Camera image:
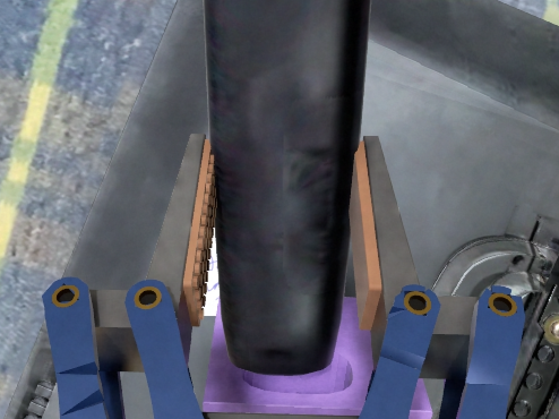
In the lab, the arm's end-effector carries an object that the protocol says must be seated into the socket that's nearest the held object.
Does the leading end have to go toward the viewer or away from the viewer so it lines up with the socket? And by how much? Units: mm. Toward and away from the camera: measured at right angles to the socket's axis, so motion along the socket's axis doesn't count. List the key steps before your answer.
Leading end at [280, 358], socket at [296, 369]
Gap along the axis ≈ 7.4 mm
Pushed straight in, it lands at [279, 371]
Its miss has a component of 4.0 px toward the viewer
Scale that way ≈ 1.78 px/mm
Offset = 4.0 / 1.78 = 2.2 mm
=> 2.2 mm away
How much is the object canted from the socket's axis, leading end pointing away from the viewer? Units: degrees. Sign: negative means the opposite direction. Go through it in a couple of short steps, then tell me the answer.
If it were straight, the object would be seen about 46° from end-on
It's seen about 41° from end-on
Its rear end leans 46 - 41 = 5° toward the viewer, so its leading end points away from the viewer
=> +5
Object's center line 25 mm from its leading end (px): [281, 314]
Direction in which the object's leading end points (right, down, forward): [0.00, 0.81, 0.58]
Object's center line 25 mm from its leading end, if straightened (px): [283, 310]
